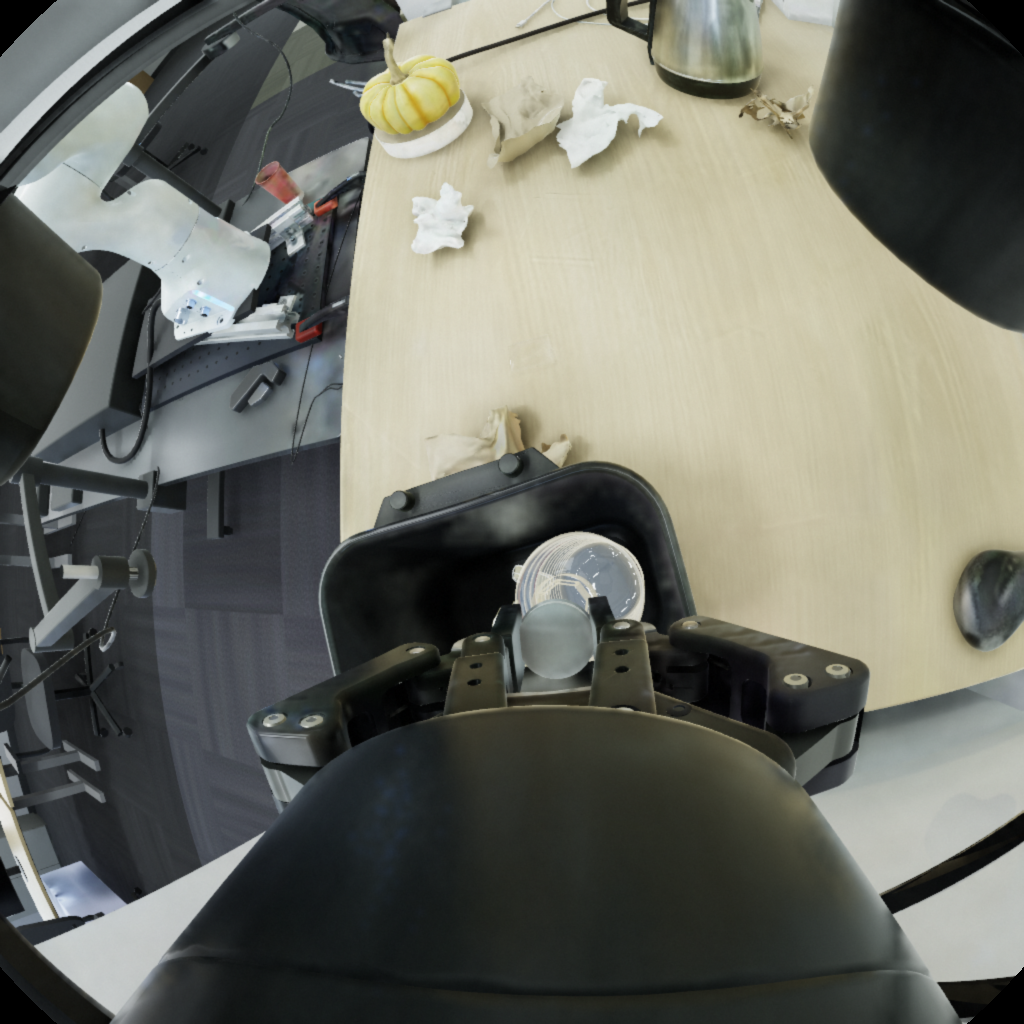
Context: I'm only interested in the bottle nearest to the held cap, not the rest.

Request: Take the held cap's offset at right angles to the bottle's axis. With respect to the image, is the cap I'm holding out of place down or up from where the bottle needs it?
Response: down

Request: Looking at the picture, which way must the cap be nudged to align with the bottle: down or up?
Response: Up

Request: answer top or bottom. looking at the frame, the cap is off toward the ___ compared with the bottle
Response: bottom

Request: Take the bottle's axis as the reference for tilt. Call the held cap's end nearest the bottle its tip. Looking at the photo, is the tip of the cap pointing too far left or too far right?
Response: It's pointing too far left.

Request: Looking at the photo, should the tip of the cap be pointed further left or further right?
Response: It should be pointed further right.

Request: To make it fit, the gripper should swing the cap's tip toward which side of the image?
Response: Right

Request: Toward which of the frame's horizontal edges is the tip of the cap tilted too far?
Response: Toward the bottom edge

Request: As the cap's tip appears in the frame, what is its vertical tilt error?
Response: Tip tilted down
